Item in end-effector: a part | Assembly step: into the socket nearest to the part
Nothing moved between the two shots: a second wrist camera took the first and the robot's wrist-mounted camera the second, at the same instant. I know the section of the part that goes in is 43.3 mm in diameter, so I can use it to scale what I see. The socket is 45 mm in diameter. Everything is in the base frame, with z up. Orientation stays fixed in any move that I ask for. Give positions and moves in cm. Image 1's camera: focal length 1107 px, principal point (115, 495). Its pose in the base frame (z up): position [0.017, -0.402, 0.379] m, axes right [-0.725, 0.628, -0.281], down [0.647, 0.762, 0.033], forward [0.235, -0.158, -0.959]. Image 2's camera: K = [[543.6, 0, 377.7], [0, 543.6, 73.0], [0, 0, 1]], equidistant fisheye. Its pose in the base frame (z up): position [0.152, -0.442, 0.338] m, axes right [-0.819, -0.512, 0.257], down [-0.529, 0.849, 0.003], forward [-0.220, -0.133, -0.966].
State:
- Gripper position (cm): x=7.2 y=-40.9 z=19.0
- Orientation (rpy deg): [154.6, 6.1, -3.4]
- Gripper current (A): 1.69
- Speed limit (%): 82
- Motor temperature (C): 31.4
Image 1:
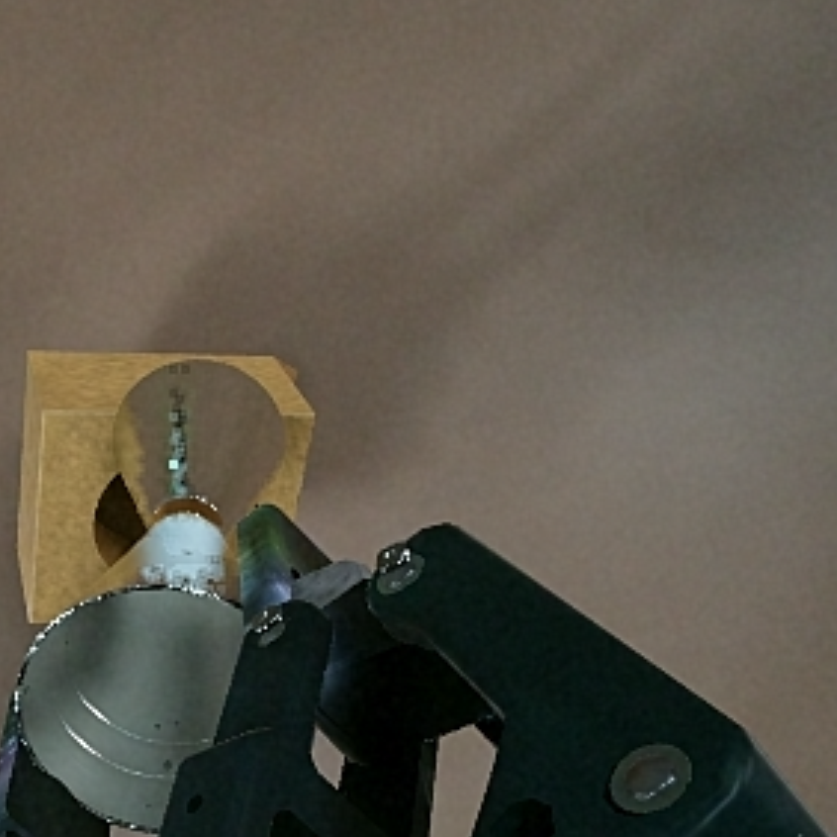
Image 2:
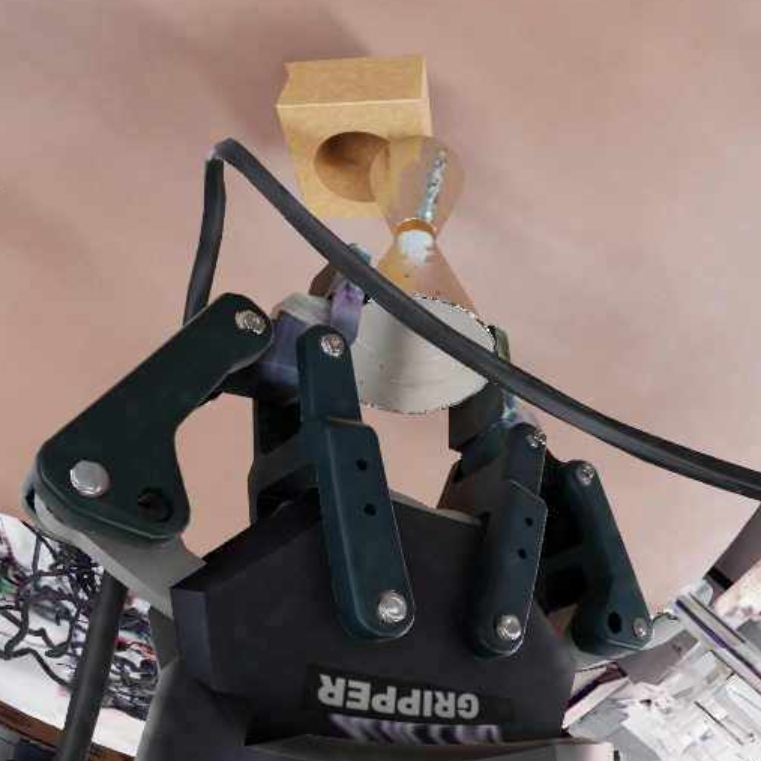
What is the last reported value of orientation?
[154.6, 6.1, -3.4]
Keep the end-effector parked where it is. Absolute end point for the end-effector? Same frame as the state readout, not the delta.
x=7.2 y=-40.9 z=19.0
